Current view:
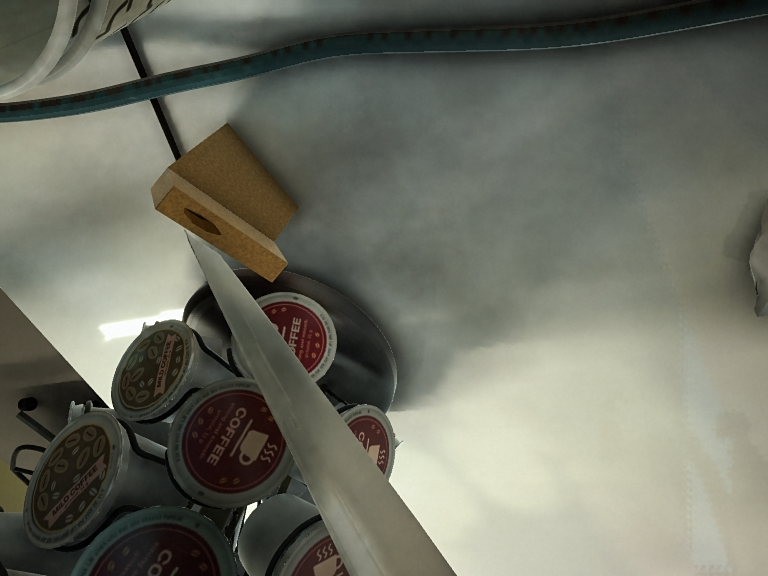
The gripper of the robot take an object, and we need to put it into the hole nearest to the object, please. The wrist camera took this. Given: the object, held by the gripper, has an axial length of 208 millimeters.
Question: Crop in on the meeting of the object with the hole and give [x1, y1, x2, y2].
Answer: [80, 180, 250, 350]
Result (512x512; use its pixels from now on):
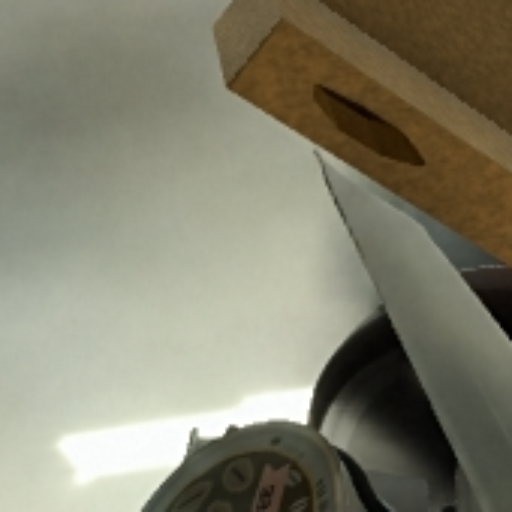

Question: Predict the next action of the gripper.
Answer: Tilt the object's back end 3° to the left and 2° further from the camera, pivoting on its leading end. Shift the object 3 mm to the right and 3 mm further from the camera. Then push it straight in.
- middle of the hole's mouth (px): x=368, y=129
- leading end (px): x=367, y=193
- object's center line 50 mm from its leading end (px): x=471, y=378
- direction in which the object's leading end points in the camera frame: [-0.47, -0.41, 0.78]
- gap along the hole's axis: 25 mm
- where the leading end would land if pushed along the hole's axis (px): x=339, y=118
